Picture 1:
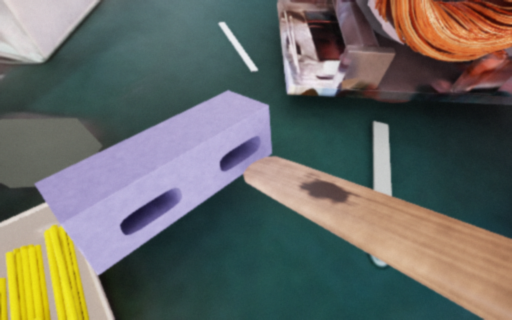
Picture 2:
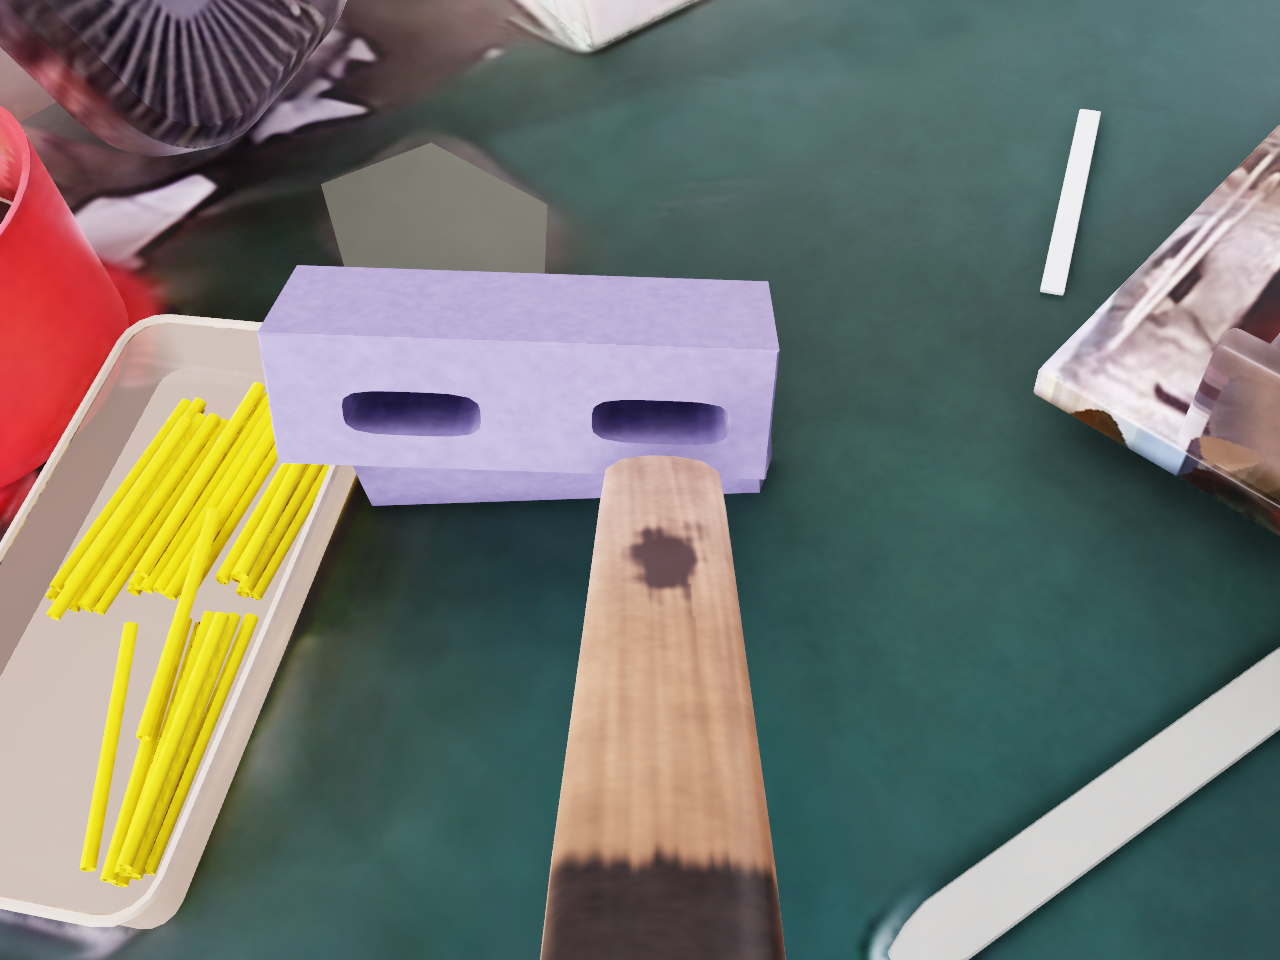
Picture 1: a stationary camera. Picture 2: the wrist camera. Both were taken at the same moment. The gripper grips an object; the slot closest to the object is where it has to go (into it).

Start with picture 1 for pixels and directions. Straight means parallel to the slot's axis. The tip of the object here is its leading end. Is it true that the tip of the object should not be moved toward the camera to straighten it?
No

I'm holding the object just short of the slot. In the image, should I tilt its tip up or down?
Up

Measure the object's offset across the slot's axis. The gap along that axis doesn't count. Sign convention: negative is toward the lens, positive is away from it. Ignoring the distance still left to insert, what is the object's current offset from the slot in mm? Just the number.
3.6

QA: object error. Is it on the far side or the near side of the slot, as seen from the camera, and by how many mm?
Far side, 3.6 mm

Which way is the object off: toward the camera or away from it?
Away from the camera, 3.6 mm.

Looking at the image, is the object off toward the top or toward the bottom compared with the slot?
It's off toward the bottom of the image.

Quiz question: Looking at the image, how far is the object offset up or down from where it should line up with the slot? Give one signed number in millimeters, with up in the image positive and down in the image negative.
-2.2 mm
